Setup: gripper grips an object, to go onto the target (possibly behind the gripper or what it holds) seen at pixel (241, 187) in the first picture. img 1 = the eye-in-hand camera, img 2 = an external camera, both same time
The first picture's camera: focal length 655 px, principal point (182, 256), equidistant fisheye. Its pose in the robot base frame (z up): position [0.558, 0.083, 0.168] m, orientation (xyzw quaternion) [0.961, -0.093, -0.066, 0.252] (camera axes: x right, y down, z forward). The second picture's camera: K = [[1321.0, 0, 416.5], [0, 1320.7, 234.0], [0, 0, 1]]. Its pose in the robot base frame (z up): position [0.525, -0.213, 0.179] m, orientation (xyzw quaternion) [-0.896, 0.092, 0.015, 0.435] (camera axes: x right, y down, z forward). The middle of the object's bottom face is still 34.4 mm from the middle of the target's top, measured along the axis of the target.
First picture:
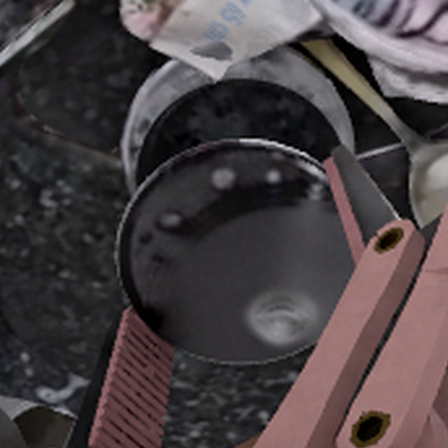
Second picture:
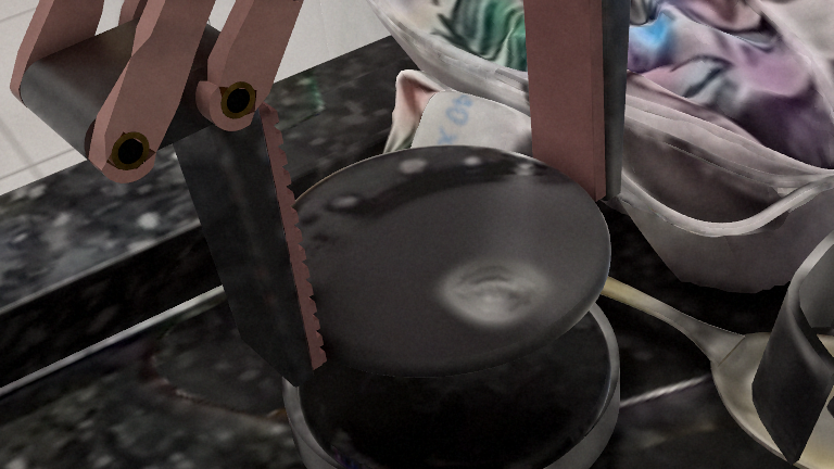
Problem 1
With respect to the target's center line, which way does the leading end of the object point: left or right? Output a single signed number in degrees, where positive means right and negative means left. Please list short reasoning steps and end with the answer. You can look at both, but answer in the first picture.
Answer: Leading end at (241, 257)
10 mm back along its center line: (242, 276)
If it were straight, that would be at (241, 276)
The difference has a component of 0.6 px right
At about 3.75 px/mm, that's 0.6 / 3.75 = 0.2 mm
Its rear end leans asin(0.2 / 10) = 1° that way, so its leading end points left
Final answer: -1

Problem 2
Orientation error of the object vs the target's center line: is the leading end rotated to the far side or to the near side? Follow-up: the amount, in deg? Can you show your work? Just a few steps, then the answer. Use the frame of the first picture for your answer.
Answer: If it were straight, the object would be seen about 30° from end-on
It's seen about 29° from end-on
Its rear end leans 30 - 29 = 1° to the near side, so its leading end points to the far side
Final answer: Far side, 1°

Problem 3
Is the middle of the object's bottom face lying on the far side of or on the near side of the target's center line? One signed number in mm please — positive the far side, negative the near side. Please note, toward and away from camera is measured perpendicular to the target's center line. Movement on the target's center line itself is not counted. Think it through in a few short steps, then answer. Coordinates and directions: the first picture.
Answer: The first picture: leading end at (241, 257), target at (241, 187)
The second picture: leading end at (436, 258), target at (451, 358)
Let g be the gap along the axis, d the offset away from the first picture's camera, and s the offset to the right in the first picture
s ≈ -0.1 mm
In the first picture it looks 19.6 mm out along the axis: 0.4 g + 0.92 d = 19.6
In the second picture it looks 20.5 mm out along the axis: 0.72 g - 0.69 d - 0.06 s = 20.5
Solving: g = 34.5 mm, d = 6.3 mm
Final answer: 6.3
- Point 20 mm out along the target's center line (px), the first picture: (242, 214)
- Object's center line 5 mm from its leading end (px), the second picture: (434, 238)
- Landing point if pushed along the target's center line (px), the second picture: (451, 378)
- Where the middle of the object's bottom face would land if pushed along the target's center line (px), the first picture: (241, 204)

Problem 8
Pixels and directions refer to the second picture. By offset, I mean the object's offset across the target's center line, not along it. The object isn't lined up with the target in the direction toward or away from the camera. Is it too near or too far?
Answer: Too near

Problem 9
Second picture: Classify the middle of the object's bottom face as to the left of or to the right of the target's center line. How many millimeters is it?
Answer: Left, 0.6 mm
